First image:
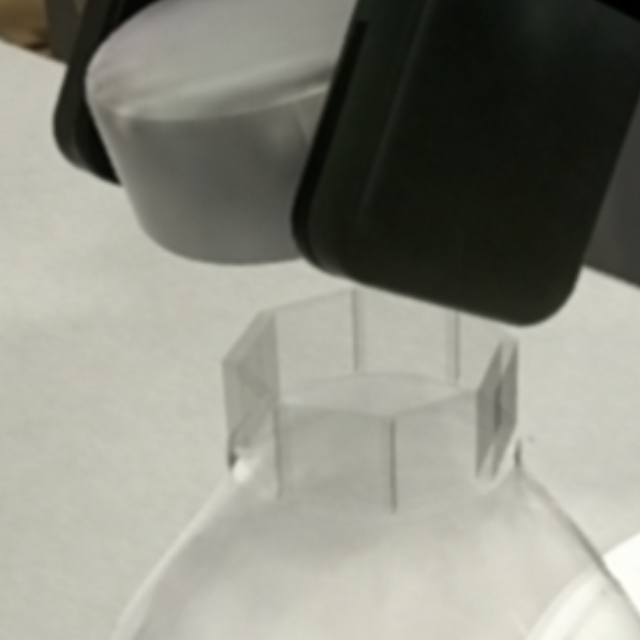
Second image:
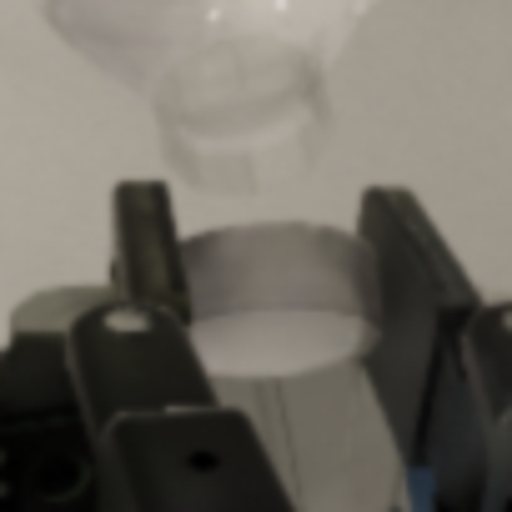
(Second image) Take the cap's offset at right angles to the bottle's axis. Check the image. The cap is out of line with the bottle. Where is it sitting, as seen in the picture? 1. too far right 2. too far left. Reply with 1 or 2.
2
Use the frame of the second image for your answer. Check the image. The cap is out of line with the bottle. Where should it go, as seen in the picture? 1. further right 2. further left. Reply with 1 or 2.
1
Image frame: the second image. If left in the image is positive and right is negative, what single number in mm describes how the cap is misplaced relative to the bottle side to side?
+1.3 mm
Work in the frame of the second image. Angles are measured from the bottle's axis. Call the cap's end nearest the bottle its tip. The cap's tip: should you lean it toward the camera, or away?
away
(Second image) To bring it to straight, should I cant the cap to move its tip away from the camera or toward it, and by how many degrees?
Tip away from the camera, 12°
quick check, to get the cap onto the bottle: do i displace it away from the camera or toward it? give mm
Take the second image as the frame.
toward the camera, 3.3 mm
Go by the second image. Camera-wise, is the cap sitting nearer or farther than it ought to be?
farther
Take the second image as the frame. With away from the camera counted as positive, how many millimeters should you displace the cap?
-3.3 mm
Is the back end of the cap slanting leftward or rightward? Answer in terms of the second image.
It slants leftward.
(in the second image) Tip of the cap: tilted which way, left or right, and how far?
8° to the right
